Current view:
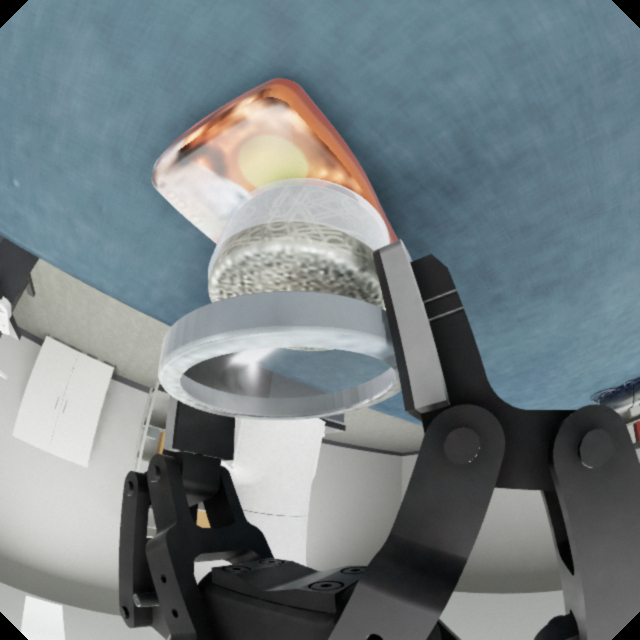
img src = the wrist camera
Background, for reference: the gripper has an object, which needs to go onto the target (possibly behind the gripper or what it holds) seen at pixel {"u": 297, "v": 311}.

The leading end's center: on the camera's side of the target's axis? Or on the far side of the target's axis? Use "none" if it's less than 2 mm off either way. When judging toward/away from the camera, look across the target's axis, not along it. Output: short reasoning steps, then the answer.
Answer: Leading end at (286, 364), target at (297, 311)
Gap along the axis ≈ 19.7 mm
Pushed straight on, it lands at (295, 301)
Its miss has a component of 9.2 px towards the camera
Scale that way ≈ 1.92 px/mm
Offset = 9.2 / 1.92 = 4.8 mm
Answer: camera's side

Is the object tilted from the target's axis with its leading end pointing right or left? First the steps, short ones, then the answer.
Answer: Leading end at (286, 364)
10 mm back along its center line: (288, 402)
If it were straight, that would be at (282, 401)
The difference has a component of 6.4 px right
At about 4.14 px/mm, that's 6.4 / 4.14 = 1.5 mm
Its back end leans asin(1.5 / 10) = 9° that way, so its leading end points left
Answer: left

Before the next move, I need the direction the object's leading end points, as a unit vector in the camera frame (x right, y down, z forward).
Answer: [-0.08, -0.85, 0.52]

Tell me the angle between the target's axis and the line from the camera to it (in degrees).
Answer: 56°

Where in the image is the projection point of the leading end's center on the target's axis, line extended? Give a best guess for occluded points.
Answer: (289, 371)
